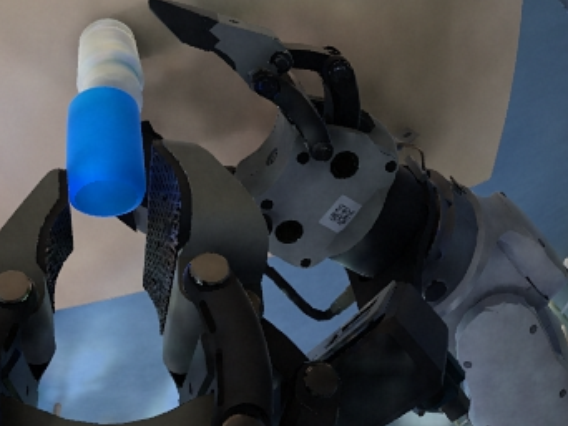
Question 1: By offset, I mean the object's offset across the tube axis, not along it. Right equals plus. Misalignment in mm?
-3.4 mm
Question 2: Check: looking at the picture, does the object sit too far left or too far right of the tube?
Too far left
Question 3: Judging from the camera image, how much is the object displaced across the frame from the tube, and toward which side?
3.4 mm toward the left
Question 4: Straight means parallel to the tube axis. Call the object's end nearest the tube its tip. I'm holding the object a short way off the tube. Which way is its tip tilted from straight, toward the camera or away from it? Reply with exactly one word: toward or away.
toward
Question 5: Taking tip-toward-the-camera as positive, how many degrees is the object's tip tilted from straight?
14 degrees
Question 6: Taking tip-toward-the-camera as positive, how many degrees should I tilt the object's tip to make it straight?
-14 degrees
